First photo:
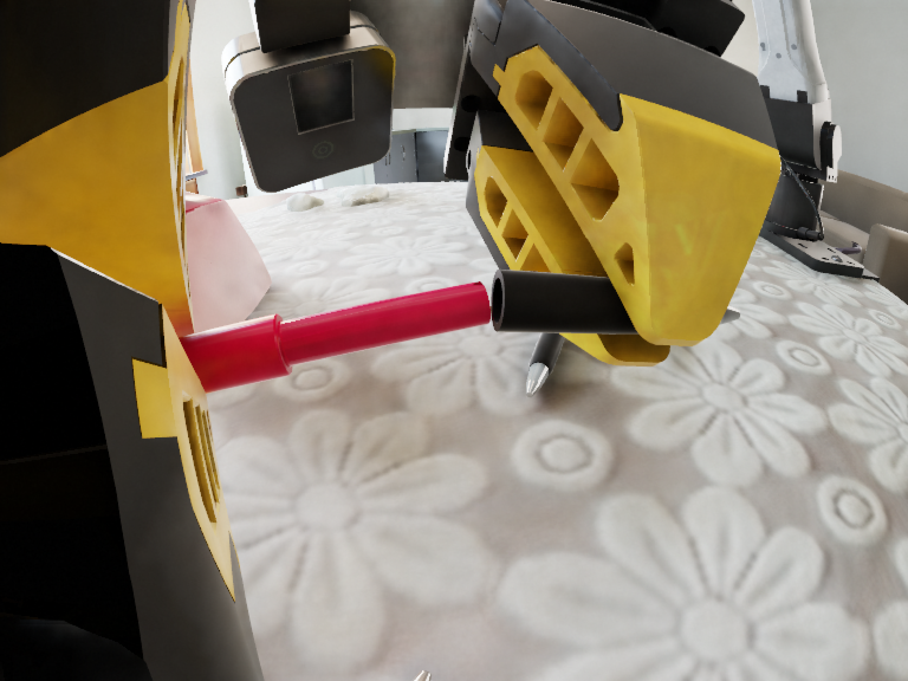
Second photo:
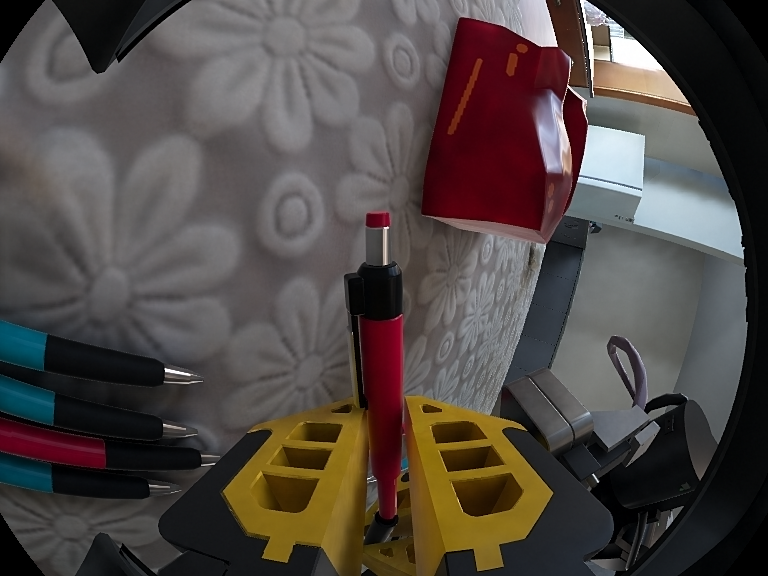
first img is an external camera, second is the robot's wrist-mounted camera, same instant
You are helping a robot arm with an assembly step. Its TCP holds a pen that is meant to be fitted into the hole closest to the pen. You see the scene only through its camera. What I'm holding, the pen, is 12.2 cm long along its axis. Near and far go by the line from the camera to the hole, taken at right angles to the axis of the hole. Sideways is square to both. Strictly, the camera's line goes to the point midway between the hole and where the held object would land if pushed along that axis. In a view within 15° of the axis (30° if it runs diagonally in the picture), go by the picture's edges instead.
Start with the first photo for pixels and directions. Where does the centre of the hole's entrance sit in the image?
(497, 300)

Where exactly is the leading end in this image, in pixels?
(483, 302)

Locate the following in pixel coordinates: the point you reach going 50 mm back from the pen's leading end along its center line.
(205, 362)

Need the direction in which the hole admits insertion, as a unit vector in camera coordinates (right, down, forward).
[0.99, 0.02, 0.13]

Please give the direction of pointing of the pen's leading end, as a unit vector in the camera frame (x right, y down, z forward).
[0.96, -0.21, 0.17]

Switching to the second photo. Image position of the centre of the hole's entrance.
(386, 517)

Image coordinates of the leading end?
(387, 512)

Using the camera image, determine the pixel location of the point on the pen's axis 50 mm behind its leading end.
(385, 444)

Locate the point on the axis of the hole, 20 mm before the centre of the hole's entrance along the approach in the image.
(397, 497)

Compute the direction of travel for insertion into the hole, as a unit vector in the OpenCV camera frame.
[-0.20, 0.91, 0.35]

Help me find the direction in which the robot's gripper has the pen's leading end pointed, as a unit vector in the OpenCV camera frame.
[0.03, 0.93, 0.36]

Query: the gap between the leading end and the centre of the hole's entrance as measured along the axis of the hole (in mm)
1.9 mm

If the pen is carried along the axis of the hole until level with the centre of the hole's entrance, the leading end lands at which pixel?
(386, 514)

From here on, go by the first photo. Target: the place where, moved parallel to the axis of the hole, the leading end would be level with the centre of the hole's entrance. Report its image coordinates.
(494, 303)

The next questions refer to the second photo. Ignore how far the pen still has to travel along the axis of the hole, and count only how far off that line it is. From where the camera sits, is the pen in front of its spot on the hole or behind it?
behind

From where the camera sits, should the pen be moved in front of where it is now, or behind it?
in front

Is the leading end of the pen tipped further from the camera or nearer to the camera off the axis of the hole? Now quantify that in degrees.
Further, 5°

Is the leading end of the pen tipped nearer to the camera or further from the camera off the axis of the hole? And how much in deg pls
Further, 5°

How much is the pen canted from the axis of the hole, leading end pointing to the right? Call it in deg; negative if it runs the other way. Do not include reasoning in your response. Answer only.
+12

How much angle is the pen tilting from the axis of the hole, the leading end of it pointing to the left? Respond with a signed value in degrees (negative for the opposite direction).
-12

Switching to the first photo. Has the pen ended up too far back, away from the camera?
Yes

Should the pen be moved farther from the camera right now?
No
